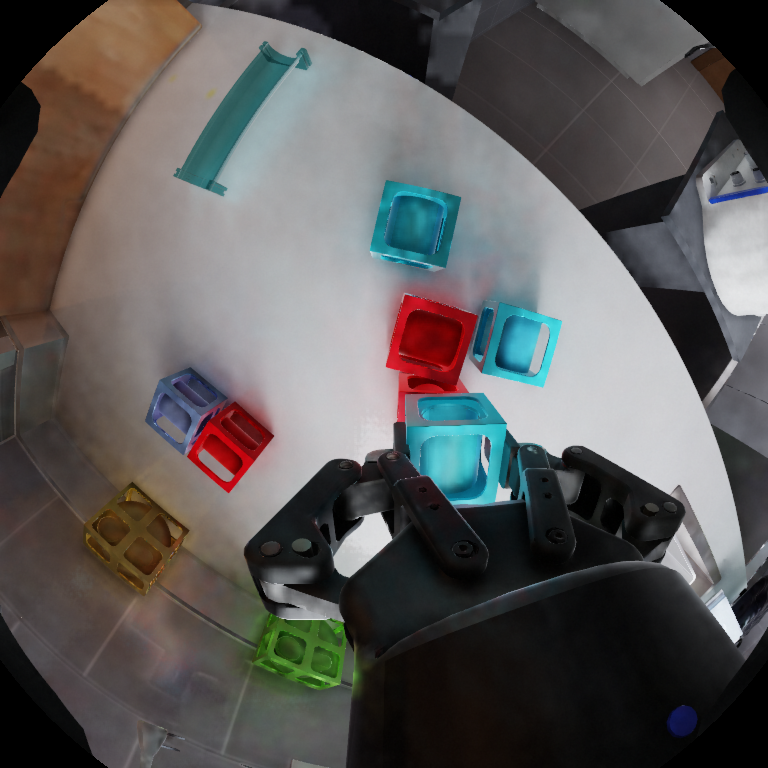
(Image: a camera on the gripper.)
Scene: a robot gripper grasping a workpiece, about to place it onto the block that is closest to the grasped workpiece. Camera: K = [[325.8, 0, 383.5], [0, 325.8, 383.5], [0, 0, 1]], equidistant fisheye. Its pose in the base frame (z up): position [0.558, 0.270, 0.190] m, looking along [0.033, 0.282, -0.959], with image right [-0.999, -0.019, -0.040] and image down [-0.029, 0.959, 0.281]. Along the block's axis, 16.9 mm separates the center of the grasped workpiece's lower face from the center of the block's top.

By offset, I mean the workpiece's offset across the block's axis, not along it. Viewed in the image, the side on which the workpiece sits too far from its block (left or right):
Right
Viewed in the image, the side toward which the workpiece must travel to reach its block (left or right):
Left
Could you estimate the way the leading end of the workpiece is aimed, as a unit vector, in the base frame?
[0.03, 0.00, -1.00]
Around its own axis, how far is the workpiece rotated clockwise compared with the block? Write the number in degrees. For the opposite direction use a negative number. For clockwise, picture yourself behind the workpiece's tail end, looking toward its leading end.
-2
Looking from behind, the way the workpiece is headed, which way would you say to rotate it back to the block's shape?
Clockwise.
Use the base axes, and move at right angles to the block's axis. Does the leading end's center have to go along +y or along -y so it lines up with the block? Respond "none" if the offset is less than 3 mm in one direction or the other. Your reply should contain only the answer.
+y
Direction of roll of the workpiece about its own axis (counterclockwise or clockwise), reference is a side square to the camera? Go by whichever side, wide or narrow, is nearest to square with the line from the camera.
Clockwise
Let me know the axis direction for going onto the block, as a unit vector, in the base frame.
[0.00, 0.00, -1.00]
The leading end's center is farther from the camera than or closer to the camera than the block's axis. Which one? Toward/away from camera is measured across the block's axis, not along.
Closer
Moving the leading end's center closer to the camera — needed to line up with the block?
No
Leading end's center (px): (443, 429)
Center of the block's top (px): (432, 426)
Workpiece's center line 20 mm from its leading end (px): (449, 445)
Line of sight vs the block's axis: 25°
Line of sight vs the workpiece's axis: 26°
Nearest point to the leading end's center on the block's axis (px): (435, 438)
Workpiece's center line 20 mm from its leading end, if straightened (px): (448, 445)
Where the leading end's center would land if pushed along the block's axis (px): (440, 418)
